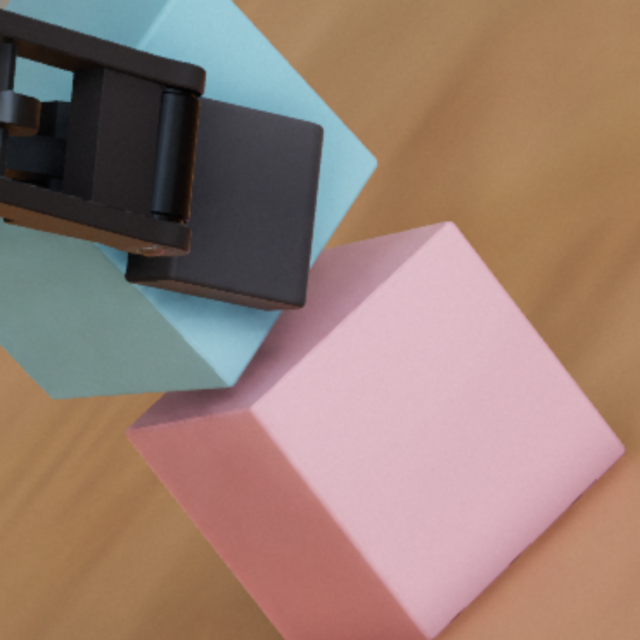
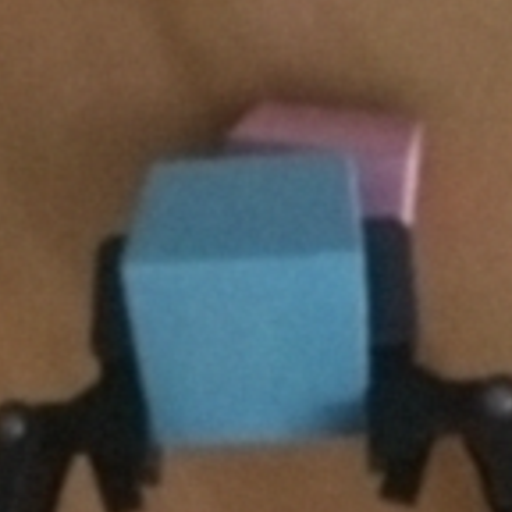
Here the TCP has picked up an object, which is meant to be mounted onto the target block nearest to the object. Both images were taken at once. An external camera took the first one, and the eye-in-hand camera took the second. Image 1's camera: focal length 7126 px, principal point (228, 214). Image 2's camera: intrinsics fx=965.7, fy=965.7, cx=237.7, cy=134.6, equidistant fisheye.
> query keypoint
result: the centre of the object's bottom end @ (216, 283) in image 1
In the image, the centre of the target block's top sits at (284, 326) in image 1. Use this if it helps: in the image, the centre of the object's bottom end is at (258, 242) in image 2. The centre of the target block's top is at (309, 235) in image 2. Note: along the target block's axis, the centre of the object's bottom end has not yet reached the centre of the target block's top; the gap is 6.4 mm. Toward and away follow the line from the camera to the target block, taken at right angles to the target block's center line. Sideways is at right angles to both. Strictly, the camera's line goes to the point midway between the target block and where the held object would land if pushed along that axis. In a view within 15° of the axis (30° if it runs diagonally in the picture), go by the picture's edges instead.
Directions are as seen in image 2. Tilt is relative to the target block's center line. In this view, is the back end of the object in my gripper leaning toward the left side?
No

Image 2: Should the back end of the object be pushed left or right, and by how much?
Left, 14°

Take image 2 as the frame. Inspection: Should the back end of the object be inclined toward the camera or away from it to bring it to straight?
The back end should be inclined 5° toward the camera.

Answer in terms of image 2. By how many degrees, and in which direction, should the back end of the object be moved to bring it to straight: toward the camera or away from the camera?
5°, toward the camera

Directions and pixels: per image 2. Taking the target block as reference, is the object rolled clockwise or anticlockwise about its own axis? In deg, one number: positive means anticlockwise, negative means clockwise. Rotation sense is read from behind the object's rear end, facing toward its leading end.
7

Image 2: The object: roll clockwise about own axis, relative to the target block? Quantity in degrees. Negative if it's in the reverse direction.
-7

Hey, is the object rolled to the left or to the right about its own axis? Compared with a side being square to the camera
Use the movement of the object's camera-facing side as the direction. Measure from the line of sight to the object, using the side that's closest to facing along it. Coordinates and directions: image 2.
Left

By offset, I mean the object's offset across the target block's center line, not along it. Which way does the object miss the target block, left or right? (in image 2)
left
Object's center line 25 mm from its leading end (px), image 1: (61, 118)
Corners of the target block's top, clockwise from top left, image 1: (118, 433), (318, 247), (454, 216), (249, 408)
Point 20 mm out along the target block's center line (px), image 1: (165, 170)
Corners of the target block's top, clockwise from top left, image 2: (222, 134), (412, 155), (392, 332), (213, 307)
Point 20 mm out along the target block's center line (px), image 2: (286, 279)
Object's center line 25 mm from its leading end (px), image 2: (251, 335)
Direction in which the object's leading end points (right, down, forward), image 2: [0.05, -0.40, 0.91]
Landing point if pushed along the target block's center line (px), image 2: (266, 230)
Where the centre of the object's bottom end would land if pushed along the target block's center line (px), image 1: (254, 332)

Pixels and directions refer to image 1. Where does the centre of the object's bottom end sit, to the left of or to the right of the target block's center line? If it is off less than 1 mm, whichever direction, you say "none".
Left
